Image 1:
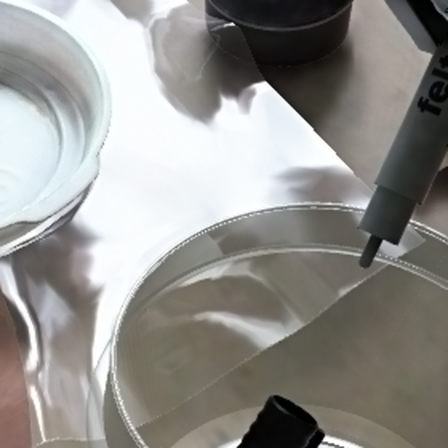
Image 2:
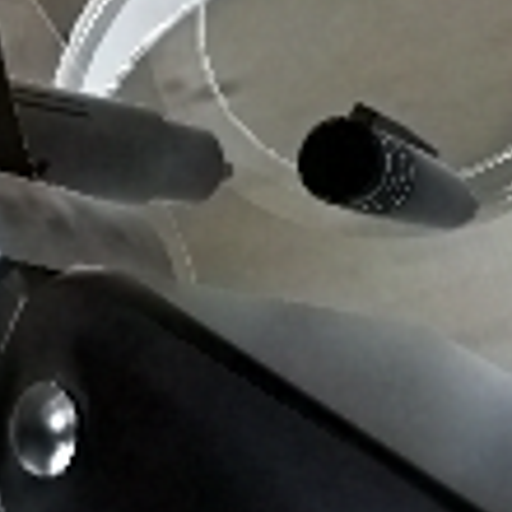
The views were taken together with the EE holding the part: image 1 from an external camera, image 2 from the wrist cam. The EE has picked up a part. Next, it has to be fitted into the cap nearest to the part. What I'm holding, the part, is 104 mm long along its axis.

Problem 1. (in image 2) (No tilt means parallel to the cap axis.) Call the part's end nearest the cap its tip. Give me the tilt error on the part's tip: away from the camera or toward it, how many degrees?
Toward the camera, 9°
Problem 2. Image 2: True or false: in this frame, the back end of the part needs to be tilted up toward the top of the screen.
True
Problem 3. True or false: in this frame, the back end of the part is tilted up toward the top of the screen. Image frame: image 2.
False
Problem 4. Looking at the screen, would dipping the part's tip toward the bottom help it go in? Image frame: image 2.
Yes
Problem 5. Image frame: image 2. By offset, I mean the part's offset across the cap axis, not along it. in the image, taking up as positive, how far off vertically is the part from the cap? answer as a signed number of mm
-6 mm
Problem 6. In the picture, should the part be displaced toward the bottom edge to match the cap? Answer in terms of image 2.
No
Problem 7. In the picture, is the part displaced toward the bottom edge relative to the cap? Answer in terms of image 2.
Yes
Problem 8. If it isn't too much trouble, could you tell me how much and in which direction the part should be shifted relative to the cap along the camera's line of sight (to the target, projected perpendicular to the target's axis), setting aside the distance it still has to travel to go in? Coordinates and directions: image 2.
3 mm away from the camera
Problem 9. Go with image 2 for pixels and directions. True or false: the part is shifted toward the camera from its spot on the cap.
True
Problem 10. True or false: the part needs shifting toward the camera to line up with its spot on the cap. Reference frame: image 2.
False
